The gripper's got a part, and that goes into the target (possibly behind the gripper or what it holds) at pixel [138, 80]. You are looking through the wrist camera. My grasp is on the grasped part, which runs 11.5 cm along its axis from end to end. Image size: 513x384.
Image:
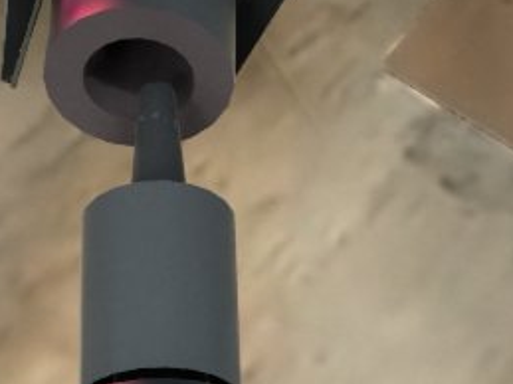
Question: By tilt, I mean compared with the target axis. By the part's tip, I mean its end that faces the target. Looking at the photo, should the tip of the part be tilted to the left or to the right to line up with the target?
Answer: To the right.

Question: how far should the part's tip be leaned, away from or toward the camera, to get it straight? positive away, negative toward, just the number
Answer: +8°

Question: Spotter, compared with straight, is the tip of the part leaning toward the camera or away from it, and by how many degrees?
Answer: Toward the camera, 8°

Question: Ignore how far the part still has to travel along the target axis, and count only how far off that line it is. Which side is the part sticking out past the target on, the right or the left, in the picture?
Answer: right
